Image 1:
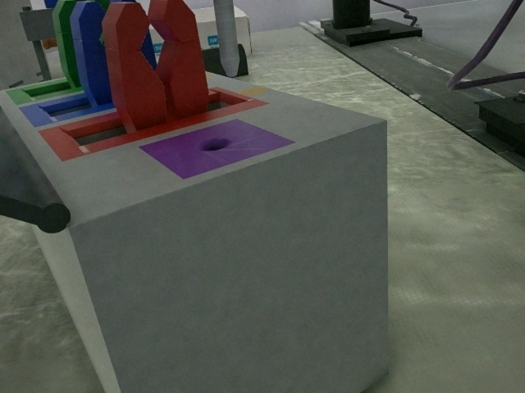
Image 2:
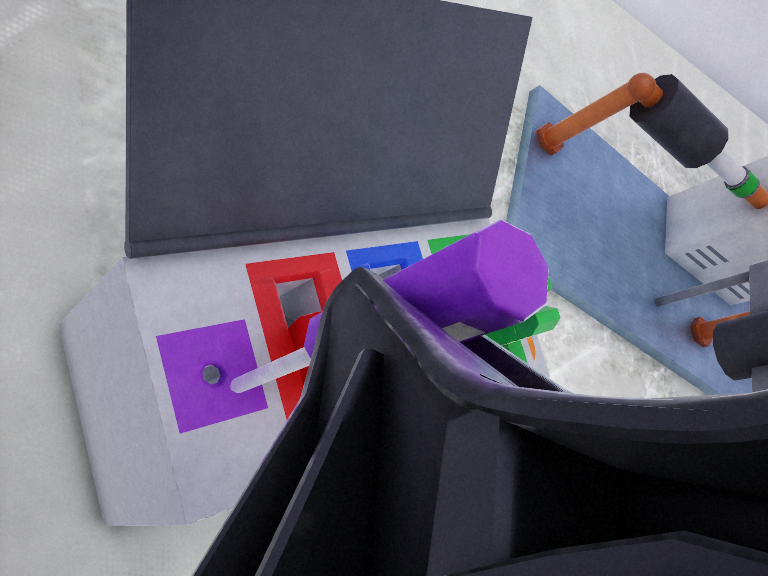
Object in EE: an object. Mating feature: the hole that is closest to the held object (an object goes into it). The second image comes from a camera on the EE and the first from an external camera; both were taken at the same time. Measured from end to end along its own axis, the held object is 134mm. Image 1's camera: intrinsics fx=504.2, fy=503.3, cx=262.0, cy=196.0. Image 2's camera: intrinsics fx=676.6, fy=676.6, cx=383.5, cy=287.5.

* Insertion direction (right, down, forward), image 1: [0.11, 0.90, 0.43]
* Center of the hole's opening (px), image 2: [213, 373]
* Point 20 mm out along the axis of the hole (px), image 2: [237, 362]
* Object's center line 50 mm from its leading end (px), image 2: [300, 359]
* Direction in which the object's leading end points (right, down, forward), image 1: [0.09, 0.87, 0.48]
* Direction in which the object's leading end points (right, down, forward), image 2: [-0.53, 0.27, 0.80]
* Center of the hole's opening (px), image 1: [214, 144]
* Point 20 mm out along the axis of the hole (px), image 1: [202, 75]
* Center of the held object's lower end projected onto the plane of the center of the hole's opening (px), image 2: [211, 395]
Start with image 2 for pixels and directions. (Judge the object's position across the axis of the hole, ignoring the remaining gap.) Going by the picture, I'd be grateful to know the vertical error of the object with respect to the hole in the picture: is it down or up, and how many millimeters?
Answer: Down, 6.9 mm
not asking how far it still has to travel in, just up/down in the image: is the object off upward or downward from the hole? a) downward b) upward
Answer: a
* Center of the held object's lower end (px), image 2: [233, 387]
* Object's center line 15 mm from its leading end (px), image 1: [225, 18]
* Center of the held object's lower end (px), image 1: [231, 75]
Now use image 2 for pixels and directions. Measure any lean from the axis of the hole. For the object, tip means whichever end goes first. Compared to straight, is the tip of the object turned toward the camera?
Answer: No
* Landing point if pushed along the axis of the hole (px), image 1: [240, 140]
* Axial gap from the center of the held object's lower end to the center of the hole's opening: 18.6 mm
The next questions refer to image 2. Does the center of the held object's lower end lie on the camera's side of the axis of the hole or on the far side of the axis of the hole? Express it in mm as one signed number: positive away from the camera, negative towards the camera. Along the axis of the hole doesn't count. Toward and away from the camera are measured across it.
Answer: -3.7
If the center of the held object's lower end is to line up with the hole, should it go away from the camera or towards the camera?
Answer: Away
